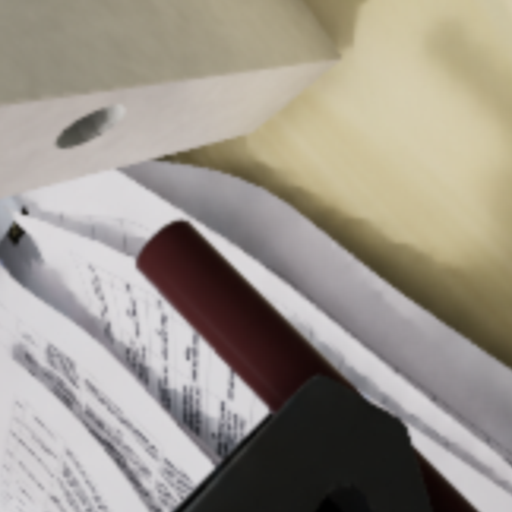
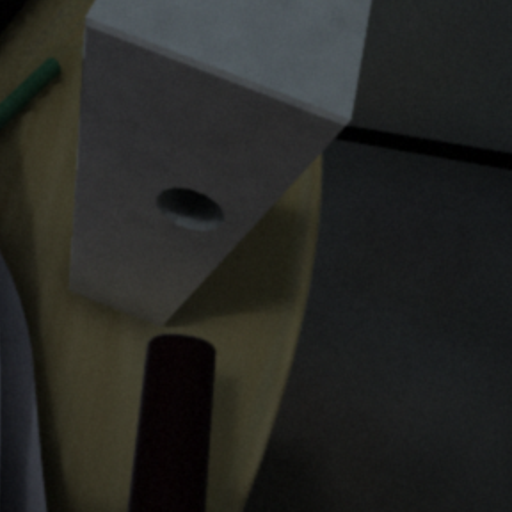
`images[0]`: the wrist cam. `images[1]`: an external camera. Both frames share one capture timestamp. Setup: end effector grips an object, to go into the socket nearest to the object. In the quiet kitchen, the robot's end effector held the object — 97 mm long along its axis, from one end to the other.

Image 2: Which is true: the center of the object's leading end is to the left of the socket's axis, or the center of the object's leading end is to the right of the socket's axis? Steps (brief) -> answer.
Leading end at (182, 337), socket at (189, 210)
Gap along the axis ≈ 24.1 mm
Pushed straight in, it lands at (221, 207)
Its miss has a component of 29.6 px right
Scale that way ≈ 5.55 px/mm
Offset = 29.6 / 5.55 = 5.3 mm
=> right
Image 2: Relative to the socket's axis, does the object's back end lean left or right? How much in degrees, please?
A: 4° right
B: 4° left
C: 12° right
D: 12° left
C
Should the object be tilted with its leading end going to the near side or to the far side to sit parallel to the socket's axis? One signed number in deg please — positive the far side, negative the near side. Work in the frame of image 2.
+8
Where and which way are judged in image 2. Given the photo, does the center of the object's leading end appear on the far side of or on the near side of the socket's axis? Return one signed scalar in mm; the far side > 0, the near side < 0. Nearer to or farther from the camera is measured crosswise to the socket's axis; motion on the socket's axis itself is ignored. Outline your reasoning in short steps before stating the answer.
Image 2: leading end at (182, 337), socket at (189, 210)
Image 1: leading end at (156, 238), socket at (90, 127)
Let g be the gap along the axis, d the offset away from image 2's camera, and s the offset to the right in image 2
s ≈ 5.3 mm
In image 2 it looks 18.8 mm out along the axis: 0.87 g + 0.49 d - 0.02 s = 18.8
In image 1 it looks 0.0 mm across the axis (right is positive): 0.76 d + 0.64 s = 0.0
Solving: g = 24.2 mm, d = -4.5 mm
=> -4.5
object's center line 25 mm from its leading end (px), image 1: (269, 354)
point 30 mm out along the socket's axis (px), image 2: (136, 368)
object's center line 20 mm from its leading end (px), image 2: (168, 485)
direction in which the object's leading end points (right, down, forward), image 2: [0.12, -0.93, 0.35]
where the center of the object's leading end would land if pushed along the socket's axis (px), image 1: (84, 115)
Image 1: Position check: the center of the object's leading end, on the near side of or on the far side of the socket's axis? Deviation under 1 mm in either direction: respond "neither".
near side
